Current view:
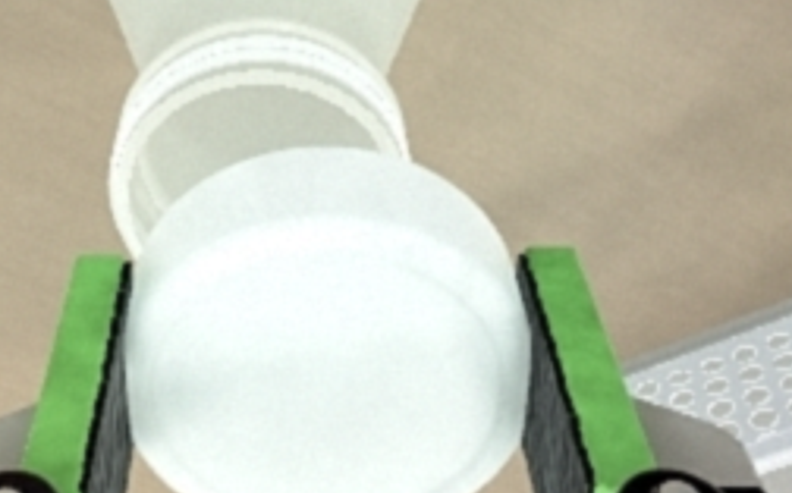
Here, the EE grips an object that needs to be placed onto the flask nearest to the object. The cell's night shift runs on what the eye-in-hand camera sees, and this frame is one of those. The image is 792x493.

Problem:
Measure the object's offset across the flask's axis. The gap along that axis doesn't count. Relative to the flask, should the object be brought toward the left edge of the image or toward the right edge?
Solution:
It should be brought toward the left edge.

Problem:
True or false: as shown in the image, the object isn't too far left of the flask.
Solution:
True

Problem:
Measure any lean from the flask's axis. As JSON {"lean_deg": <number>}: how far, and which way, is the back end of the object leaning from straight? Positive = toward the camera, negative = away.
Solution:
{"lean_deg": -2}

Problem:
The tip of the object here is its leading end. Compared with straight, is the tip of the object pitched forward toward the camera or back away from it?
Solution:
The tip is pitched forward toward the camera.

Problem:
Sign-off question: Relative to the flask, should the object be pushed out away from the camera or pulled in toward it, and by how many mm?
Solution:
In toward the camera, 6 mm

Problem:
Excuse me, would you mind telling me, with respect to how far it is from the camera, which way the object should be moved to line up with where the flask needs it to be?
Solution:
Nearer the camera
